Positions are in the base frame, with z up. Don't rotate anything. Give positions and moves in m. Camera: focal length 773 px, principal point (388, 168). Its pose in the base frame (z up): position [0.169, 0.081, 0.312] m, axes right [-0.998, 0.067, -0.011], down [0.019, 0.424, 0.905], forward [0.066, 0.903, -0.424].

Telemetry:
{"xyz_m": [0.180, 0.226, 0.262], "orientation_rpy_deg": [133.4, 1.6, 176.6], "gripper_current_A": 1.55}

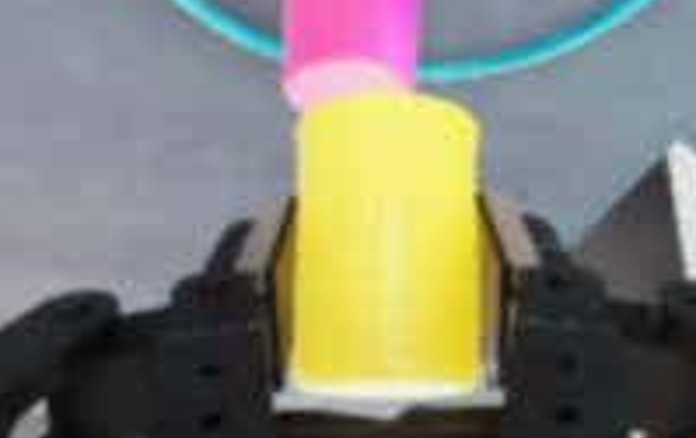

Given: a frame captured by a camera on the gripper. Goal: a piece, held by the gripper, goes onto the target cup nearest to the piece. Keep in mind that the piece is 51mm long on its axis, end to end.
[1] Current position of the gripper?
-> [0.180, 0.226, 0.262]
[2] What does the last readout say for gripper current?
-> 1.55 A
